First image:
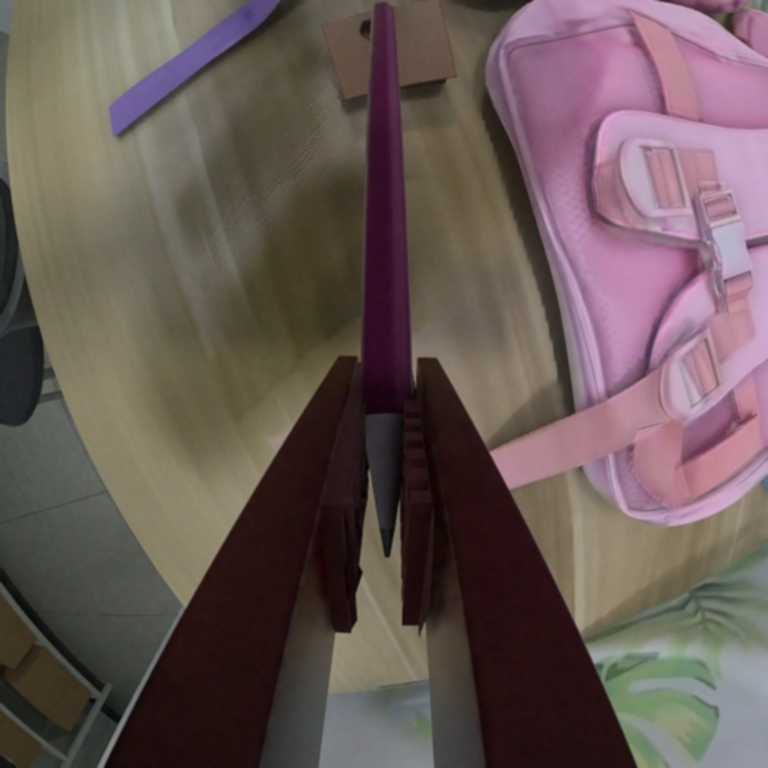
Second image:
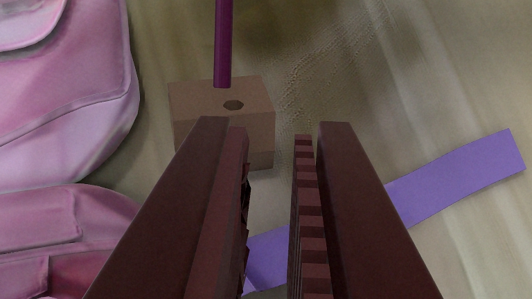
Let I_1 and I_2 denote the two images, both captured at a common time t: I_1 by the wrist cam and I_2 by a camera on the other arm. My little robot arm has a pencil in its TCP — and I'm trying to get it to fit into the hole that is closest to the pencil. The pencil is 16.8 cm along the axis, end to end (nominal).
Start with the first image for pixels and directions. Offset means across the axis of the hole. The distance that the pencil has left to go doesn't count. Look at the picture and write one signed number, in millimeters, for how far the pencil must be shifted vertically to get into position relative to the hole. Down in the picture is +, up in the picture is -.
+7.6 mm
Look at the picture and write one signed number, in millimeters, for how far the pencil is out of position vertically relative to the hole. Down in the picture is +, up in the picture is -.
-7.6 mm
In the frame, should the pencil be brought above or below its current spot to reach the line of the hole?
Below
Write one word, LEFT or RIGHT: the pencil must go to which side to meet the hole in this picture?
LEFT
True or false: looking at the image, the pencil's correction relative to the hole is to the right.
False
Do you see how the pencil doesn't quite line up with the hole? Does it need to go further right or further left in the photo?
It needs to go further left.
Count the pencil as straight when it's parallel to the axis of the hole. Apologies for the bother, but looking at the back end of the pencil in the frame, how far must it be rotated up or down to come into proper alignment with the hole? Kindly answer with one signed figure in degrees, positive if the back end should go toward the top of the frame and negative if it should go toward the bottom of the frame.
+26°
